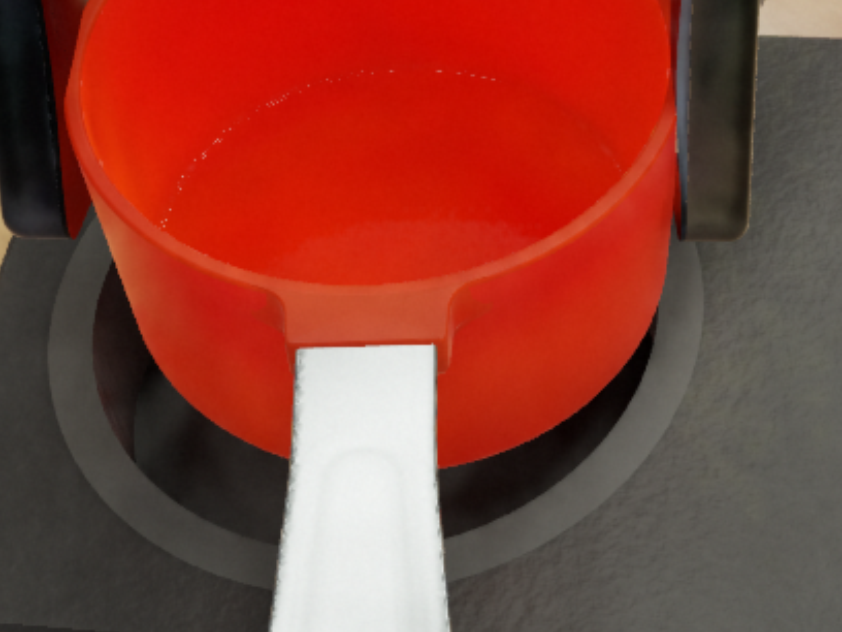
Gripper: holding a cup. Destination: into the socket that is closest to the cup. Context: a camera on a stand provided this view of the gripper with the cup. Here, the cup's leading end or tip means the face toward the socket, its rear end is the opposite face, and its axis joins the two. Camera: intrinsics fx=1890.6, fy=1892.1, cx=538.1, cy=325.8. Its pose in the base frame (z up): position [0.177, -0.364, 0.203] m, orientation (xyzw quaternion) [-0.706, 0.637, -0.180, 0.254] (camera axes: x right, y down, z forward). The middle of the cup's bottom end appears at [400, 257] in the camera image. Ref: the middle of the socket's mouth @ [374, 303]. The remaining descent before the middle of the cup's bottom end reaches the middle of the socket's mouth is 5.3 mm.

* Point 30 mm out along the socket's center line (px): [333, 128]
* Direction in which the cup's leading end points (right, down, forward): [0.02, 0.60, 0.80]
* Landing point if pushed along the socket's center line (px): [406, 285]
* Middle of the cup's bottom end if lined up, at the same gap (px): [367, 275]

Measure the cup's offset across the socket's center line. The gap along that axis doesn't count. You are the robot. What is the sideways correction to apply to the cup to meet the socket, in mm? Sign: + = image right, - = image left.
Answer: -4 mm

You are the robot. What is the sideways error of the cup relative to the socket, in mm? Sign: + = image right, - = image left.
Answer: +4 mm

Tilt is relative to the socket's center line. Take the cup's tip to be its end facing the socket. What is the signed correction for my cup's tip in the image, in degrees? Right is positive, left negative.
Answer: 3°

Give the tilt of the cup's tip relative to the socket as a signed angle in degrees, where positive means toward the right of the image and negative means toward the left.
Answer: -3°

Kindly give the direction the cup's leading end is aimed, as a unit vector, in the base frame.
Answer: [-0.02, 0.05, -1.00]

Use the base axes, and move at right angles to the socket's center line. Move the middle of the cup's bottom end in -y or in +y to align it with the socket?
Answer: +y

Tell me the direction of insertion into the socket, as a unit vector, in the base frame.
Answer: [0.00, 0.00, -1.00]

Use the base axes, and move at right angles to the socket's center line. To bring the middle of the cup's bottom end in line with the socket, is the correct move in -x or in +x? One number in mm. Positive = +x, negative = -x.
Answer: -3

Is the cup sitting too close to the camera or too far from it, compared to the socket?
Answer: Too far

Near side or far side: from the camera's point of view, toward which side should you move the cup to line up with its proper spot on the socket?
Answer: Near side
